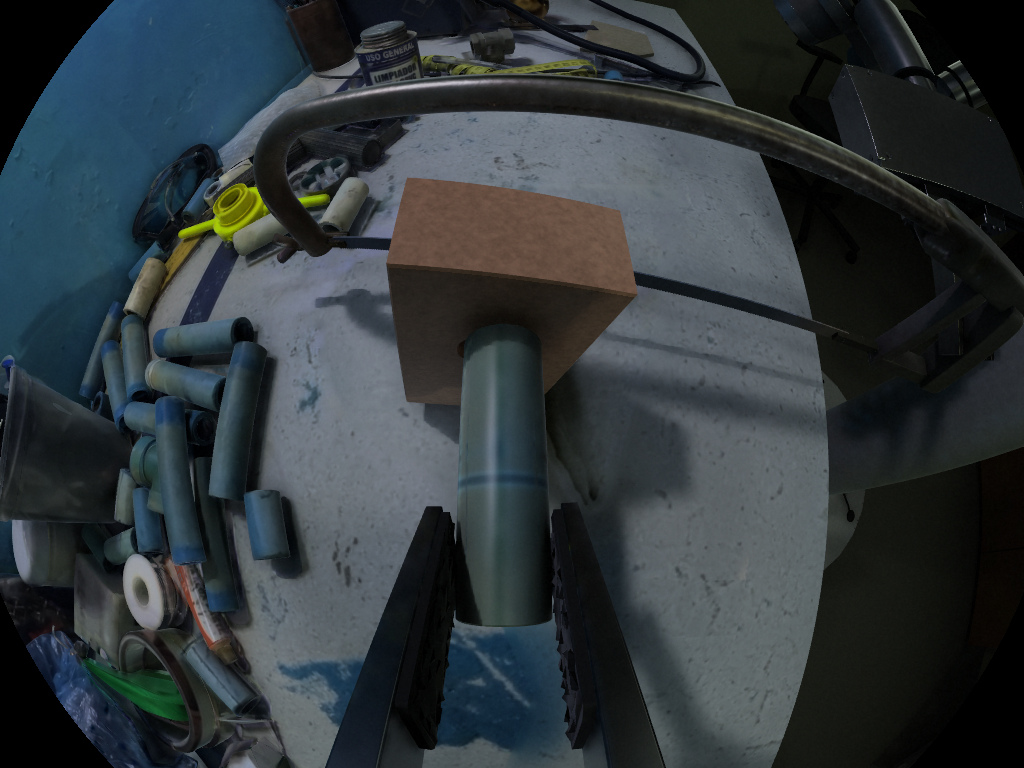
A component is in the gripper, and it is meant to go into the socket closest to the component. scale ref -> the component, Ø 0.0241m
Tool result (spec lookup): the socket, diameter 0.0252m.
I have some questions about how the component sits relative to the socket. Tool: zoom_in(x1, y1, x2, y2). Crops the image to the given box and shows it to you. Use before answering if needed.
zoom_in(240, 180, 770, 710)
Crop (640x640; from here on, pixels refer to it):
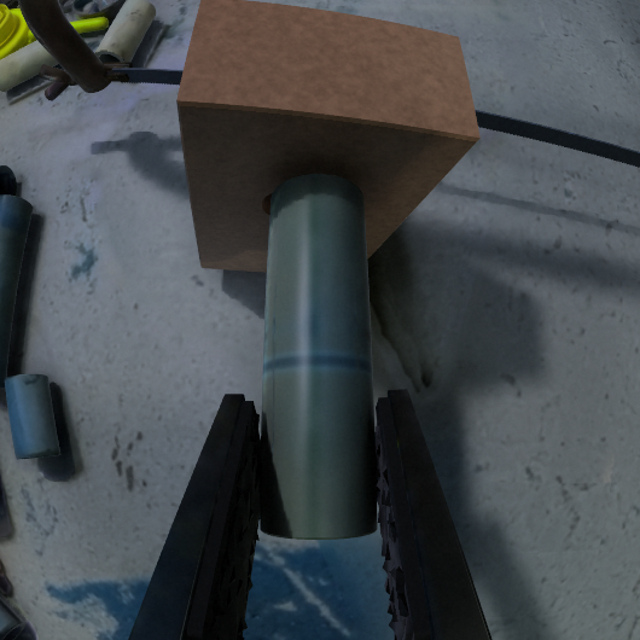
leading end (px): (317, 200)
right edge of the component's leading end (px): (363, 200)
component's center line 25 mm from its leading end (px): (317, 289)
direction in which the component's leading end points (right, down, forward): [-0.01, -0.89, 0.46]
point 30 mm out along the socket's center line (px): (302, 308)
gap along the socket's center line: 4.4 mm
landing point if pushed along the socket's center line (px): (317, 185)
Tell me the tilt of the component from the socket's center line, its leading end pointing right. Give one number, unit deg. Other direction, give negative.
0
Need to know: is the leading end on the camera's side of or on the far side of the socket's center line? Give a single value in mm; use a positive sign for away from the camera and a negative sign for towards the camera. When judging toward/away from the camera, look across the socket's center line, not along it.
-14.0
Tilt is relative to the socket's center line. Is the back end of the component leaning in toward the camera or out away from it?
toward
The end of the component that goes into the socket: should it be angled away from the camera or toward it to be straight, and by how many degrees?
Toward the camera, 8°
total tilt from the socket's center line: 8 degrees
